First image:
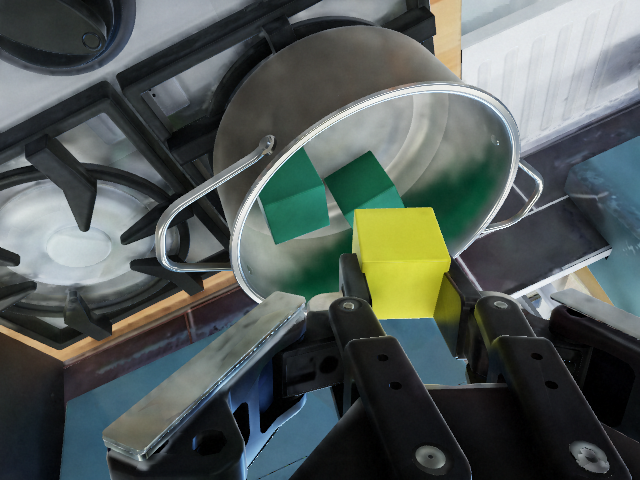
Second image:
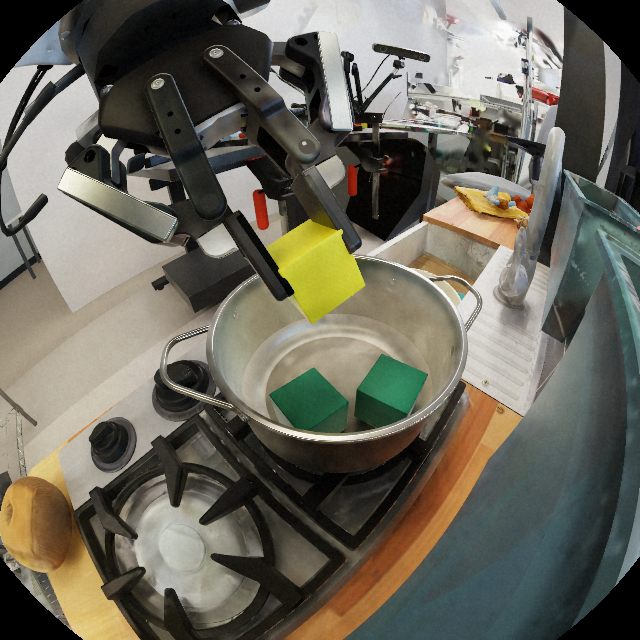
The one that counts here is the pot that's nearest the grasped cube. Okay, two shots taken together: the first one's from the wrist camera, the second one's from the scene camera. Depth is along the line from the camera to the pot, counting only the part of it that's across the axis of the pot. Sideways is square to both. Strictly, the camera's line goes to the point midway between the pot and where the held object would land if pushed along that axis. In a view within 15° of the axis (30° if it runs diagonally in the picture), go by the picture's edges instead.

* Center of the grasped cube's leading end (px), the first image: [389, 237]
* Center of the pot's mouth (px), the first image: [381, 222]
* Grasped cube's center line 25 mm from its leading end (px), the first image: [400, 283]
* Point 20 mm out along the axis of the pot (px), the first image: [403, 258]
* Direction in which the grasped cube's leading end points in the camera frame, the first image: [-0.03, -0.65, 0.76]
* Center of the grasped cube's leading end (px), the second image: [324, 292]
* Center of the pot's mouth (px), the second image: [336, 316]
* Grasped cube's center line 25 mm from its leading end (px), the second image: [300, 248]
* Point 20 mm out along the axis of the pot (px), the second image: [336, 283]
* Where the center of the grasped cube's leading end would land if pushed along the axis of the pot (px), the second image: [325, 312]
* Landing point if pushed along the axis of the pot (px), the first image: [376, 215]

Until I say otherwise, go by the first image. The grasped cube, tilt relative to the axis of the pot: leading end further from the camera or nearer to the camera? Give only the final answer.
Further

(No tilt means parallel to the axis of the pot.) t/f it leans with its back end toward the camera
true

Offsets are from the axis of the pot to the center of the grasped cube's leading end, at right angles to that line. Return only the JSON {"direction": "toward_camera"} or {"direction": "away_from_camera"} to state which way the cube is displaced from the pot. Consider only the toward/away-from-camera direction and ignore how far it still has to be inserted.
{"direction": "toward_camera"}

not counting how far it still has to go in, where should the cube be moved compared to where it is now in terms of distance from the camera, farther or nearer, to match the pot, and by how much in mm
farther, 7 mm

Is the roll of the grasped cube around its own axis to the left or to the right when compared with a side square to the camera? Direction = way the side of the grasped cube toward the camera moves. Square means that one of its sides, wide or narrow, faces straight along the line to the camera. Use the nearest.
Right

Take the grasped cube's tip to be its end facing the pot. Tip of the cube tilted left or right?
Right
